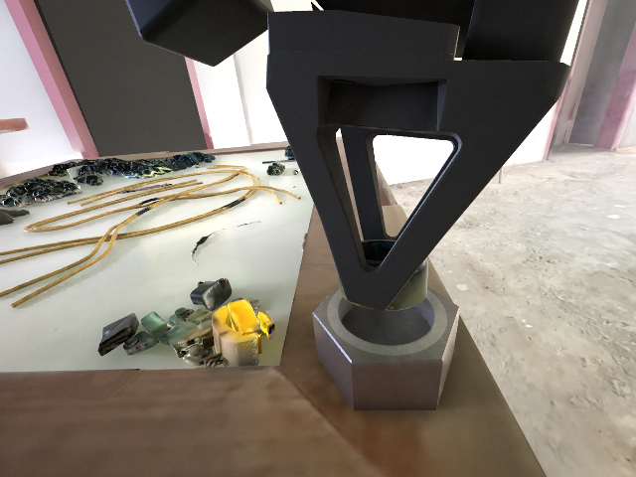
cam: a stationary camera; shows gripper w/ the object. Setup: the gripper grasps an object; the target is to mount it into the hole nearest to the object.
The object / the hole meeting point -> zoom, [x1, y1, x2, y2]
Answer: [310, 210, 510, 410]
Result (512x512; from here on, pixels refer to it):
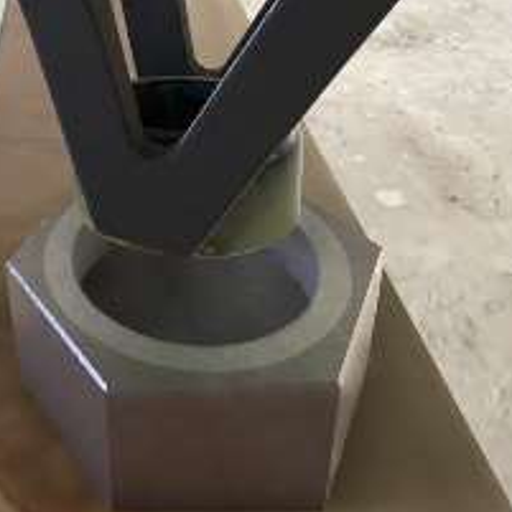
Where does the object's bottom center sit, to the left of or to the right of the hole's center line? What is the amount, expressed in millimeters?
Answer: left, 1.3 mm
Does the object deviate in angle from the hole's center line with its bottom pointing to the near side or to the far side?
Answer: near side
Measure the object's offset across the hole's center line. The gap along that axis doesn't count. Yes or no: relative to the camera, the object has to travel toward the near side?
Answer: Yes
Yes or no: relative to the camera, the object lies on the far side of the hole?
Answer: Yes
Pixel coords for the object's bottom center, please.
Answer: (183, 207)
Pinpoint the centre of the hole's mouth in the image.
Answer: (191, 254)
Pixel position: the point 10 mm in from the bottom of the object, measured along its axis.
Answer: (184, 149)
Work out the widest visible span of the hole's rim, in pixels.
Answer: 249 px
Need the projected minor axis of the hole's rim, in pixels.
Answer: 161 px
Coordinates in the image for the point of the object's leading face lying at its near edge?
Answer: (182, 261)
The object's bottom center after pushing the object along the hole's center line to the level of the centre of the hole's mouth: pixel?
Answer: (183, 228)
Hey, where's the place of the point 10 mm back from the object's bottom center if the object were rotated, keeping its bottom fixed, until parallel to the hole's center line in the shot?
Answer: (183, 155)
